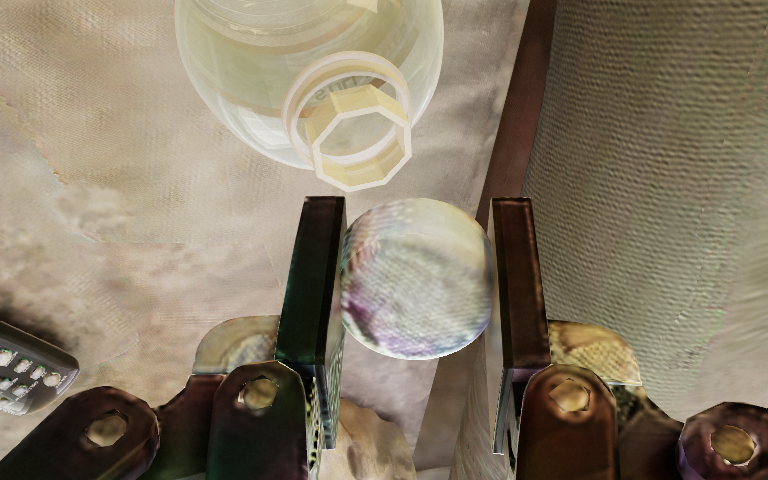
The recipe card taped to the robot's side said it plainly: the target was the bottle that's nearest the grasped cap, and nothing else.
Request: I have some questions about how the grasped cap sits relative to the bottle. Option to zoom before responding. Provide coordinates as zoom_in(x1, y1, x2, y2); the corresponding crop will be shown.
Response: zoom_in(320, 30, 660, 370)
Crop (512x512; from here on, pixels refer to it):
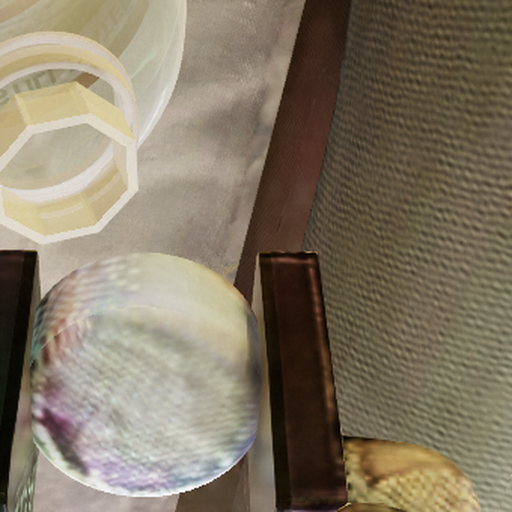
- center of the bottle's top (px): x=64, y=181
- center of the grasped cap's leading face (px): x=143, y=352
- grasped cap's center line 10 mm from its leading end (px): x=142, y=407
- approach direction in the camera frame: [-0.26, -0.66, 0.70]
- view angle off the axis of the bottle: 39°
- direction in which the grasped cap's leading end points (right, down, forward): [0.04, -0.57, 0.82]
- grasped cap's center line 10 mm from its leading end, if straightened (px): x=170, y=416
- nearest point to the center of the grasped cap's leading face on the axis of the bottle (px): x=140, y=363
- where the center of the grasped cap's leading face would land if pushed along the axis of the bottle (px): x=67, y=170
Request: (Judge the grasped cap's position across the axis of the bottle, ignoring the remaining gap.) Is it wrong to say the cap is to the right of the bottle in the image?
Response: No
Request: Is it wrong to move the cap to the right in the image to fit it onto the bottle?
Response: Yes
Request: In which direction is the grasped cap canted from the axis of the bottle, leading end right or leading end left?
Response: right
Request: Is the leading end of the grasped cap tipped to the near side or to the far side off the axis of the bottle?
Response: far side
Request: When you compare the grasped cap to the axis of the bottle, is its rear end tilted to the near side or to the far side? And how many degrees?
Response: 14° to the near side
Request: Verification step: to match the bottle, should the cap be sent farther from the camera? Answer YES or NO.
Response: YES
